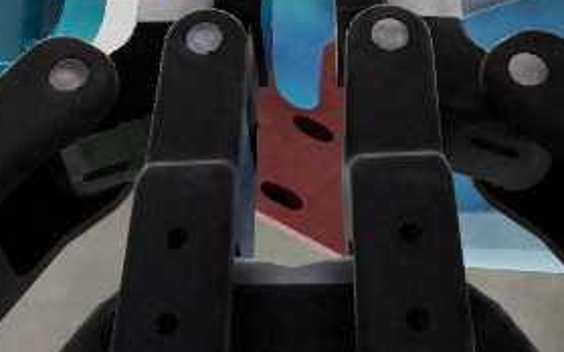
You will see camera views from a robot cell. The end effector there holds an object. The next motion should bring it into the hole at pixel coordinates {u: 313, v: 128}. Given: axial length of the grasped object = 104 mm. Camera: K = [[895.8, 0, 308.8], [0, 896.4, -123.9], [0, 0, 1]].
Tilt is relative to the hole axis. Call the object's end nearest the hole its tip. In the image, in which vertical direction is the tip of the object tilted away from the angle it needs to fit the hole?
Down

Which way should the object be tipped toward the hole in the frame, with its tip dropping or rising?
rising

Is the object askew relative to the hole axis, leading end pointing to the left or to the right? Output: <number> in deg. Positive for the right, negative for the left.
8.1

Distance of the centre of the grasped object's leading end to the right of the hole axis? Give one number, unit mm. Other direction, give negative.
-8.9

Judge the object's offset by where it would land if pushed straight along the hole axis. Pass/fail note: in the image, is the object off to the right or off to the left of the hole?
Off to the left

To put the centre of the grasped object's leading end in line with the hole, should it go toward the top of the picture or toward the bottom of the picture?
Down

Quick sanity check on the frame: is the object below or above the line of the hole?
Above
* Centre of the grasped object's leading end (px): (297, 103)
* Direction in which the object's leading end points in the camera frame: [-0.01, 0.54, 0.84]
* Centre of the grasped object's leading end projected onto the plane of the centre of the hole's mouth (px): (282, 116)
